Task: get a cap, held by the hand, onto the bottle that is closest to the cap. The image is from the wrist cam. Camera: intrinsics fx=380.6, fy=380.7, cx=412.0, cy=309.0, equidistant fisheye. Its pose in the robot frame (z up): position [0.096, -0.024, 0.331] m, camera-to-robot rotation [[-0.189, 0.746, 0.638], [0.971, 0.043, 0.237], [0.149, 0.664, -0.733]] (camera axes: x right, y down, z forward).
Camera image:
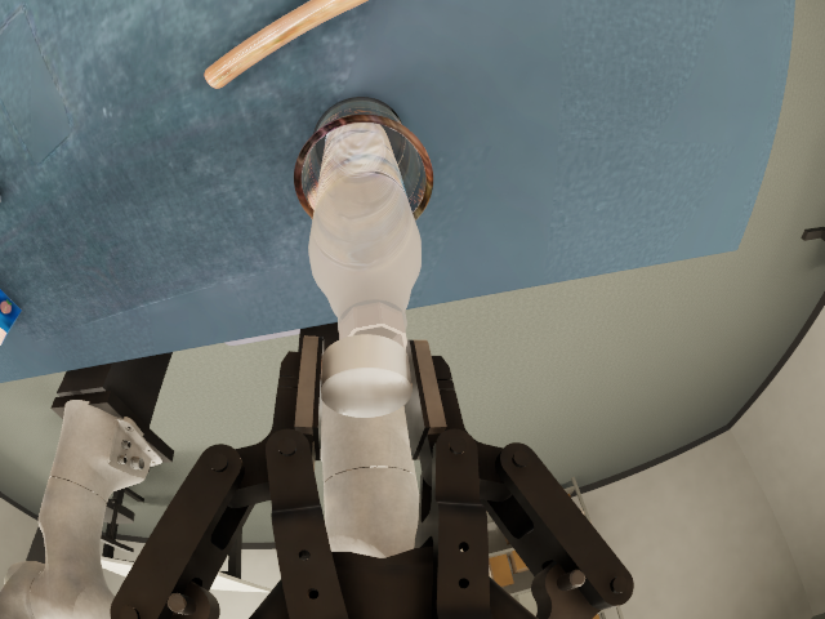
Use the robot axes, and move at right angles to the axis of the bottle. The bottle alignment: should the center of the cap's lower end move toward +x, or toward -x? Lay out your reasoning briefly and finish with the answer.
Move to the right ≈ 3.9 mm, along [-0.17, 0.98, 0.00]
Move away from the viewer ≈ -2.0 mm, along [0.98, 0.17, 0.00]
x: 3.9 × -0.17 + -2.0 × 0.98 = -2.6 mm
=> -x
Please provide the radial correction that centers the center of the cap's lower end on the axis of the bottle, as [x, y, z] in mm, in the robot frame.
[-2.7, 3.5, 0.0]
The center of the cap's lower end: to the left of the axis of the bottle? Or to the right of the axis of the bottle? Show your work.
Leading end at [364, 363], bottle at [374, 348]
Gap along the axis ≈ 4.4 mm
Pushed straight on, it lands at [364, 353]
Its miss has a component of 11.1 px to the left
Scale that way ≈ 2.82 px/mm
Offset = 11.1 / 2.82 = 3.9 mm
=> left
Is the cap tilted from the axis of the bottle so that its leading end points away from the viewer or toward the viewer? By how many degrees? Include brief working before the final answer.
Leading end at [364, 363]
10 mm back along its center line: [366, 387]
If it were straight, that would be at [366, 386]
The difference has a component of 1.0 px away from the viewer
At about 1.79 px/mm, that's 1.0 / 1.79 = 0.6 mm
Its rear end leans asin(0.6 / 10) = 3° that way, so its leading end points toward the viewer
=> toward, 3 degrees
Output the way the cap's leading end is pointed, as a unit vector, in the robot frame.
[-0.06, 0.03, -1.00]
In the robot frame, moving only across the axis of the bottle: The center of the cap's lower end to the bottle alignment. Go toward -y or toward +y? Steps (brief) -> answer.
Move to the right ≈ 3.9 mm, along [-0.17, 0.98, 0.00]
Move away from the viewer ≈ -2.0 mm, along [0.98, 0.17, 0.00]
y: 3.9 × 0.98 + -2.0 × 0.17 = 3.5 mm
=> +y
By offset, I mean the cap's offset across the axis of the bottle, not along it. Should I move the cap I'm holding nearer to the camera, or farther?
I should move it nearer.
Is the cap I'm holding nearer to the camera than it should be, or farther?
It's farther than it should be.
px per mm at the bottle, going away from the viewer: 1.9
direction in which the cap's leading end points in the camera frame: [-0.11, -0.71, 0.70]
